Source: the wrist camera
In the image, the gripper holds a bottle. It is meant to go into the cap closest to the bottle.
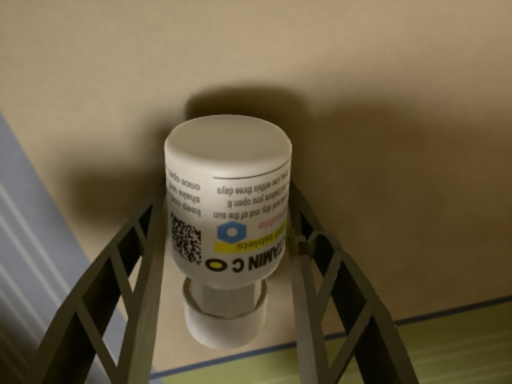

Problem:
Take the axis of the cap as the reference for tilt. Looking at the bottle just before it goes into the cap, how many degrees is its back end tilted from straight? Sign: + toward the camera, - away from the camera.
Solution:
-6.3°
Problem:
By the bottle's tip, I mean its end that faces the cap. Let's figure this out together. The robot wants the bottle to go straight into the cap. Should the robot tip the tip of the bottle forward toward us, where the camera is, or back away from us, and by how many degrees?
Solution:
Back away from us, 6.3 degrees.
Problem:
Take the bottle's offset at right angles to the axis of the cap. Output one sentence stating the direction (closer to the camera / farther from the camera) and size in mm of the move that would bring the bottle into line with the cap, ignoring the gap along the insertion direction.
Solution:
Move it 5.0 mm farther from the camera.
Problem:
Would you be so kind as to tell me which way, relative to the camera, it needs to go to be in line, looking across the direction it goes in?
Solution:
Away from the camera
